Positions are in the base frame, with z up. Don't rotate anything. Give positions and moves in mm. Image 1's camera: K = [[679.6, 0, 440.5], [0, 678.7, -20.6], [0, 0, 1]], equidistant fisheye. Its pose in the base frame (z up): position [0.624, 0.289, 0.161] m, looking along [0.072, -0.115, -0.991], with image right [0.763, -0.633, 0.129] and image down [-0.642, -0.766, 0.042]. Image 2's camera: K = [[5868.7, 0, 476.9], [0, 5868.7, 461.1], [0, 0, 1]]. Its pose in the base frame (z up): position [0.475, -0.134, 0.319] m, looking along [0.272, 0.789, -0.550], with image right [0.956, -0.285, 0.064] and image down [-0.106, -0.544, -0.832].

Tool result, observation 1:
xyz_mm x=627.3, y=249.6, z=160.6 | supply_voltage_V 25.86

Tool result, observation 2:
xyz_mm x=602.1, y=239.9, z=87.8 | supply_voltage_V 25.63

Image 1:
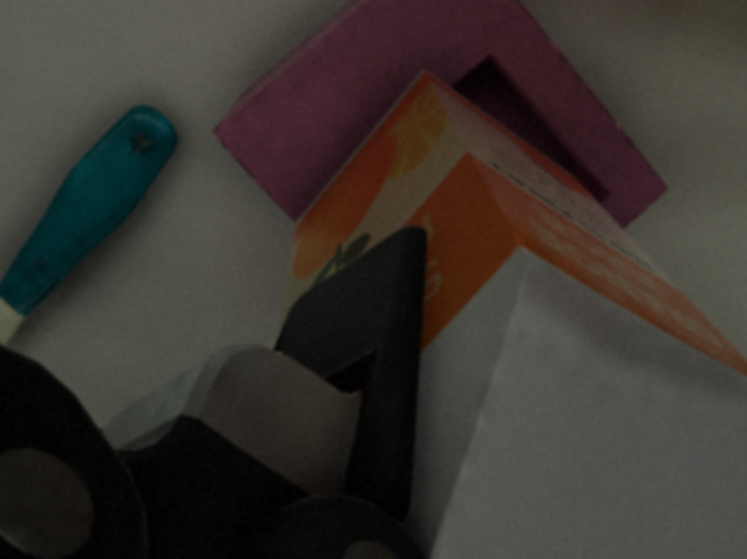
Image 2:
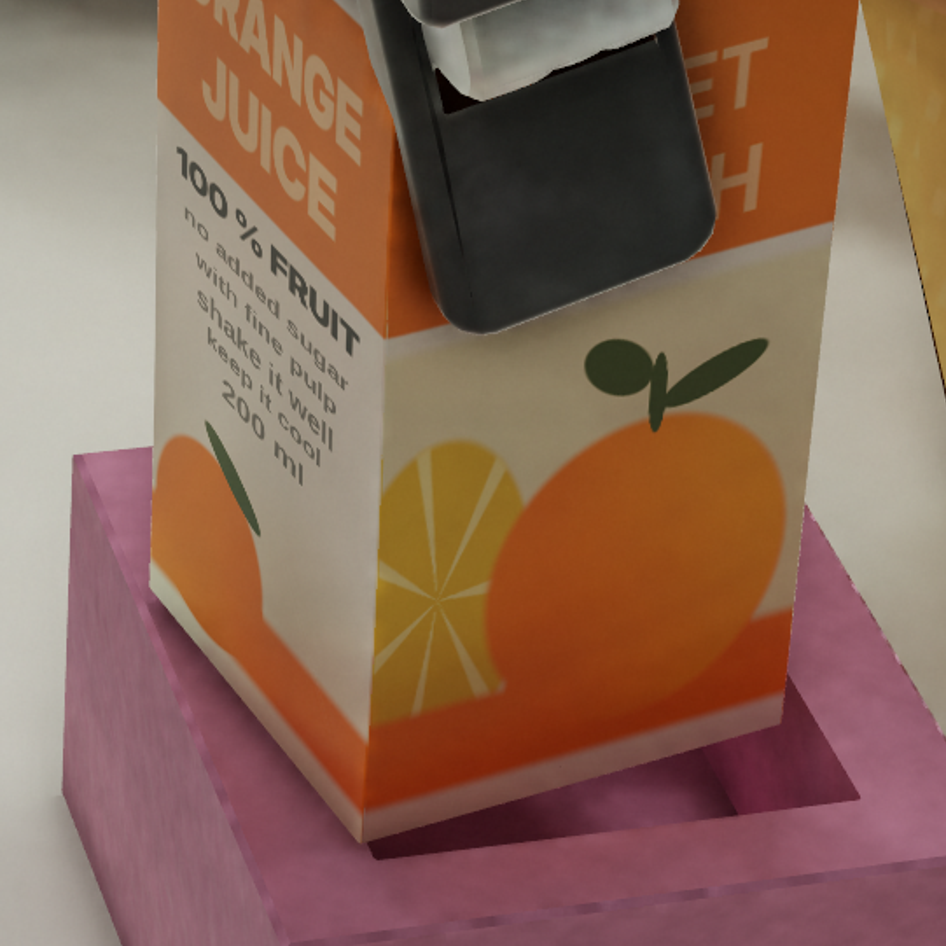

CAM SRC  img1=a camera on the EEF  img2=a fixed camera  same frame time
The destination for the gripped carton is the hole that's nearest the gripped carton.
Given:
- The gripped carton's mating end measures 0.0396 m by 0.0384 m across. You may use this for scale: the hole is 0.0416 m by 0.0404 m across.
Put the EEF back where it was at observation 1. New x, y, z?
x=627.3, y=249.6, z=160.6

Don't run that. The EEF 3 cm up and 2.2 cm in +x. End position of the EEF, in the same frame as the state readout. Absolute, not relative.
x=624.1, y=239.9, z=117.8

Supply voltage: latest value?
25.63 V

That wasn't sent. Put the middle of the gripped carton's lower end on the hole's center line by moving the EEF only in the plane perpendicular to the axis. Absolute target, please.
x=608.1, y=235.6, z=87.8
